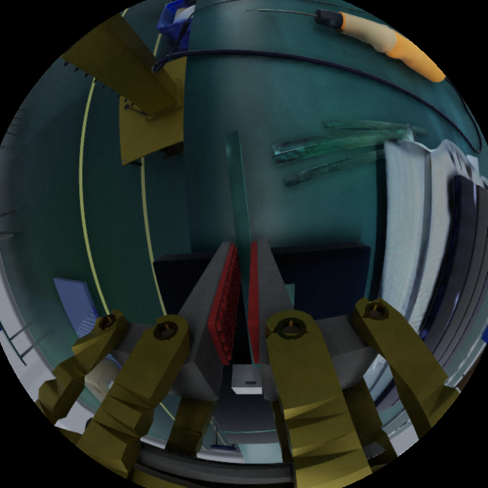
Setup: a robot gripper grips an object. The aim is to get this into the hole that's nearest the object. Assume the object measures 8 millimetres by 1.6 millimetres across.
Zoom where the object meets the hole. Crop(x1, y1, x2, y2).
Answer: crop(190, 320, 290, 420)
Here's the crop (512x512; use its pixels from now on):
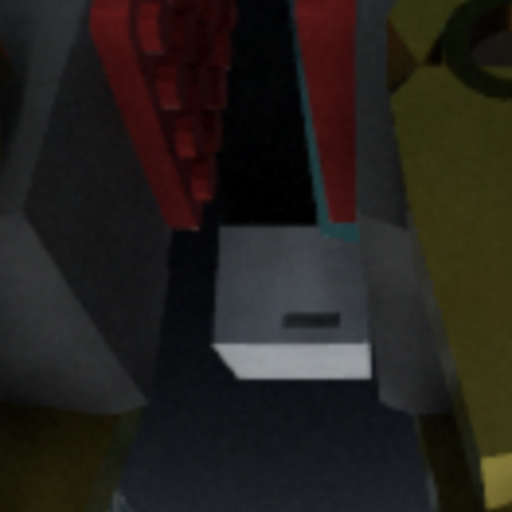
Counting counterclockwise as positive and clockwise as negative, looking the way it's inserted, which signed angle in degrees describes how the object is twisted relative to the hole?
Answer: -18.9°
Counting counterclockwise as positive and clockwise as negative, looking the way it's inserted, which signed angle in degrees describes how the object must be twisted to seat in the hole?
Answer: 18.9°
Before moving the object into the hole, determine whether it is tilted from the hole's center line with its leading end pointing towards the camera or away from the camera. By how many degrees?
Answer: Unclear from this view: probably between 76.0 deg towards and 3.0 deg away. I'd look again from closer, or from another side.
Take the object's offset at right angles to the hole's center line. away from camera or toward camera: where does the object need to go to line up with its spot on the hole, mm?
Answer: toward camera, 7.6 mm
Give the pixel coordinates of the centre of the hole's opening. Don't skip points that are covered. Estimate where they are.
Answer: (311, 320)
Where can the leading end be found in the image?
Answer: (347, 237)
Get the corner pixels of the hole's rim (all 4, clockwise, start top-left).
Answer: (283, 313), (339, 313), (339, 327), (282, 327)
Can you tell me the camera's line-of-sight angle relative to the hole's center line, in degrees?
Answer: 14.2 deg
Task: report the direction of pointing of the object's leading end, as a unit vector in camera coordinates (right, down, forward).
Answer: [0.11, 0.97, 0.20]
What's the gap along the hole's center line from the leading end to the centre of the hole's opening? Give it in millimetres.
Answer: Unclear when looking along the axis: about 9 to 26 mm. A look from the side would help.
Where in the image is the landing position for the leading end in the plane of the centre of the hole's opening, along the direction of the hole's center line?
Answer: (351, 271)
